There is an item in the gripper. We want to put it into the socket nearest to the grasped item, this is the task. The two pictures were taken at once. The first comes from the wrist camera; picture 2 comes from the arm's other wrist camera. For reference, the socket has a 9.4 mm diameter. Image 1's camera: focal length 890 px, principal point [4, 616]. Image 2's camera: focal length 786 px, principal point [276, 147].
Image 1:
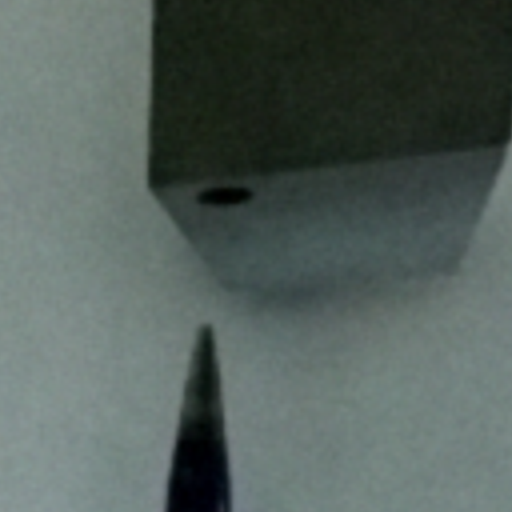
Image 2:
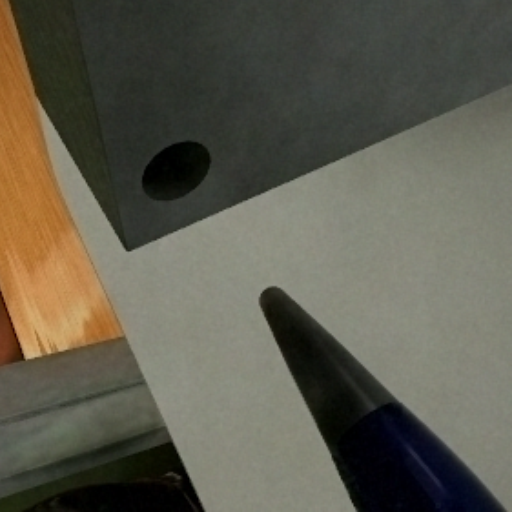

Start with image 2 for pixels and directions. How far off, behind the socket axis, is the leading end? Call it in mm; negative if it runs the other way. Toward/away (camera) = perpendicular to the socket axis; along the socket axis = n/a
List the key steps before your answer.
Image 2: leading end at [267, 293], socket at [176, 171]
Image 1: leading end at [205, 325], socket at [224, 196]
Let g be the gap along the axis, d the offset away from image 2's camera, and s the offset to the right in image 2
s ≈ 0.5 mm
In image 2 it looks 16.8 mm out along the axis: 0.75 g + 0.67 d = 16.8
In image 1 it looks -2.3 mm across the axis (right is positive): -0.88 d + 0.47 s = -2.3
Solving: g = 19.8 mm, d = 2.9 mm
Answer: 2.9
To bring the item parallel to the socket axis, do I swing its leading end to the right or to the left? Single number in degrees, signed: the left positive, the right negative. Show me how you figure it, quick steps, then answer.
Leading end at [267, 293]
20 mm back along its center line: [375, 441]
If it were straight, that would be at [373, 442]
The difference has a component of 1.8 px to the right
At about 10.6 px/mm, that's 1.8 / 10.6 = 0.2 mm
Its back end leans asin(0.2 / 20) = 1° that way, so its leading end points to the left
Answer: -1
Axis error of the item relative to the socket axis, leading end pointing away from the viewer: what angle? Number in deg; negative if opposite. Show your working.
If it were straight, the item would be seen about 59° from end-on
It's seen about 60° from end-on
Its back end leans 60 - 59 = 1° away from the viewer, so its leading end points toward the viewer
Answer: -1
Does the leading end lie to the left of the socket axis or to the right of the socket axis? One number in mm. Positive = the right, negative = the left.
0.5
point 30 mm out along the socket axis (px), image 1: [216, 384]
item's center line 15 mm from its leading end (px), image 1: [201, 416]
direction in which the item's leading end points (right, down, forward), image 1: [0.01, -0.99, -0.16]
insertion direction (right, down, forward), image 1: [0.01, -0.99, -0.14]
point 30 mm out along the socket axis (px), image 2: [306, 354]
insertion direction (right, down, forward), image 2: [-0.51, -0.59, 0.62]
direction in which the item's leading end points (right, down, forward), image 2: [-0.52, -0.59, 0.62]
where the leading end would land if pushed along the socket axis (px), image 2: [188, 181]
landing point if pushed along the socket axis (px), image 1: [210, 201]
